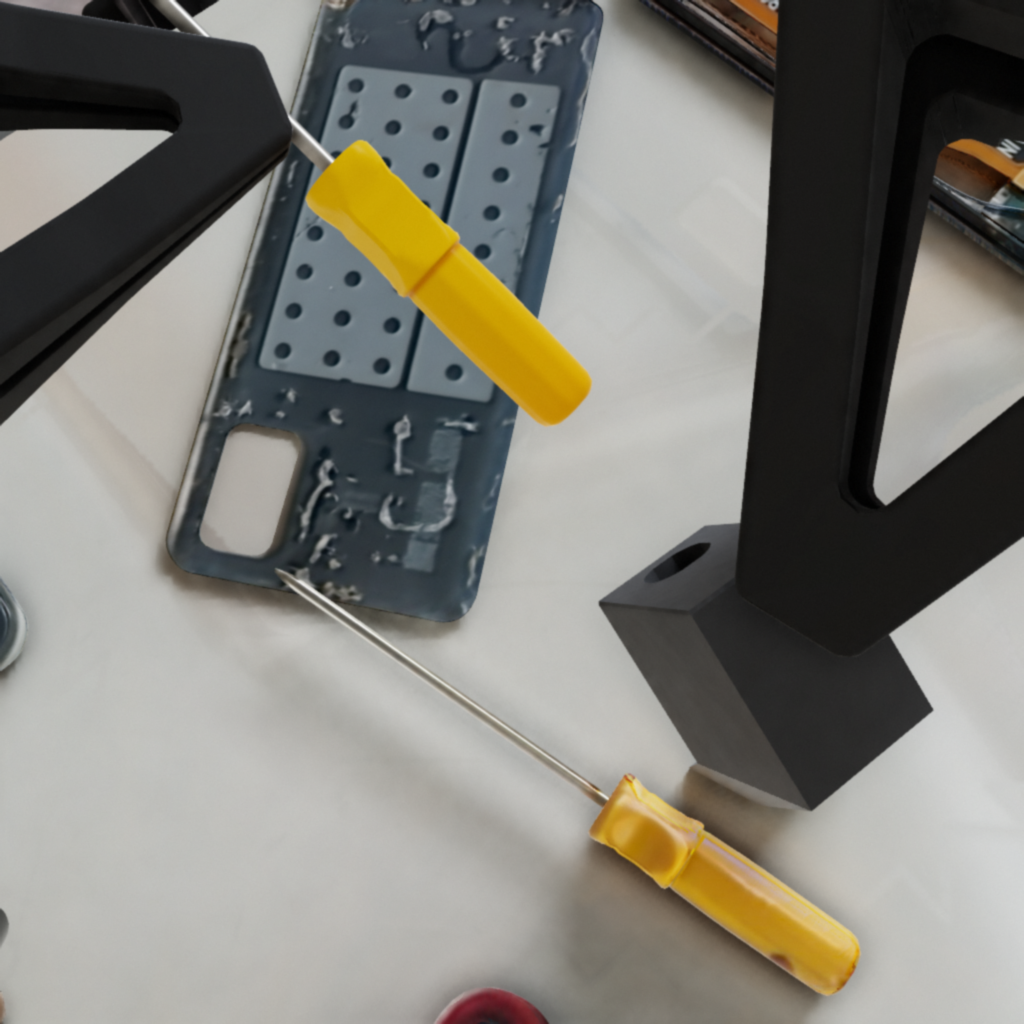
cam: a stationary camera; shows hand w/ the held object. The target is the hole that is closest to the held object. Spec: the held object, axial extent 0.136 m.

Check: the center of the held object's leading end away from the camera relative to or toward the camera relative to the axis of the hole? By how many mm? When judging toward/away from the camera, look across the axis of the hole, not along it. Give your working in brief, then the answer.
Leading end at (573, 407), hole at (676, 562)
Gap along the axis ≈ 30.7 mm
Pushed straight in, it lands at (672, 569)
Its miss has a component of 3.7 px toward the camera
Scale that way ≈ 1.41 px/mm
Offset = 3.7 / 1.41 = 2.6 mm
=> Toward, 2.6 mm

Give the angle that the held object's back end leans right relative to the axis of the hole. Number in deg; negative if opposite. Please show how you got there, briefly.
Leading end at (573, 407)
50 mm back along its center line: (339, 176)
If it were straight, that would be at (403, 130)
The difference has a component of 77.3 px left
At about 6.59 px/mm, that's 77.3 / 6.59 = 11.7 mm
Its back end leans asin(11.7 / 50) = 14° that way, so its leading end points right
=> -14

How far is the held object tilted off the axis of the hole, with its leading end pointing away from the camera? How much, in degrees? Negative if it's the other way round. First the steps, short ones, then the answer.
If it were straight, the held object would be seen about 87° from end-on
It's seen about 81° from end-on
Its back end leans 87 - 81 = 6° toward the camera, so its leading end points away from the camera
=> +6

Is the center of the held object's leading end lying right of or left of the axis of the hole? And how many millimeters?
Left, 1.2 mm
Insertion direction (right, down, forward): [0.53, 0.84, 0.11]
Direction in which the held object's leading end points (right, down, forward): [0.71, 0.68, 0.19]
